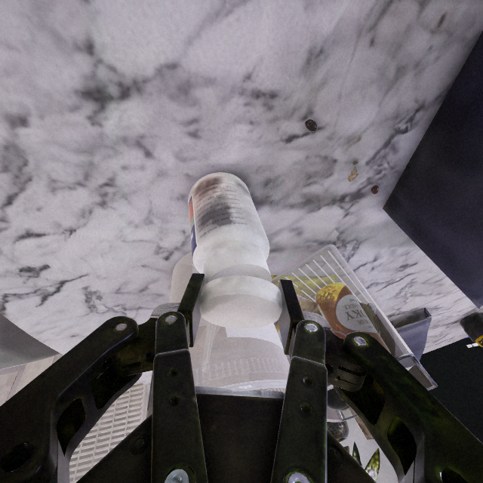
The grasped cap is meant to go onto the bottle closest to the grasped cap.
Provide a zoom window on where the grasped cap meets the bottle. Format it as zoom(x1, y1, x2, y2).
zoom(170, 220, 310, 360)
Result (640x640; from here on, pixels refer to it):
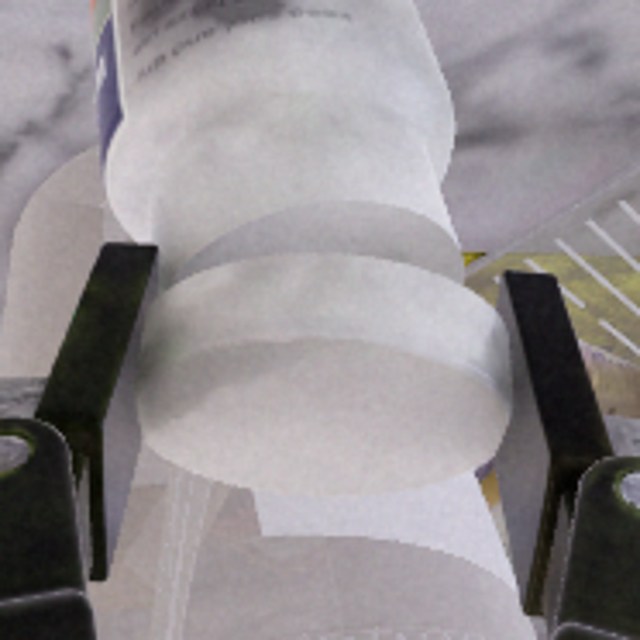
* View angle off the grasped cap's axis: 63°
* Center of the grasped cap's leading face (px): (324, 348)
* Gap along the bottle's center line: 7 mm
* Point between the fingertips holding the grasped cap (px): (325, 312)
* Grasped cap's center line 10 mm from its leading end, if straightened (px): (339, 419)
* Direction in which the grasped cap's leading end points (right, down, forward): [0.03, -0.77, 0.63]
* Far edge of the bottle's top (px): (331, 385)

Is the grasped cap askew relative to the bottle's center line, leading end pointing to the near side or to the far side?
Near side

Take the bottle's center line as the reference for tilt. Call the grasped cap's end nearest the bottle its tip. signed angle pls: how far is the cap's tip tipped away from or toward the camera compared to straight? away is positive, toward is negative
-5°
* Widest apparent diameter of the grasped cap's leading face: 371 px
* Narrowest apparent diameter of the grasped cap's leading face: 174 px
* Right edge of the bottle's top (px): (466, 270)
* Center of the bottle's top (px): (314, 304)

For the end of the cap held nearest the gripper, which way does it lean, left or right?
left

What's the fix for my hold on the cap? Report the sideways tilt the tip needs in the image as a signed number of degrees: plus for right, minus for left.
-13°
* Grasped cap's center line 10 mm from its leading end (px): (321, 424)
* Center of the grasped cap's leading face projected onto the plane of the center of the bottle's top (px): (313, 302)
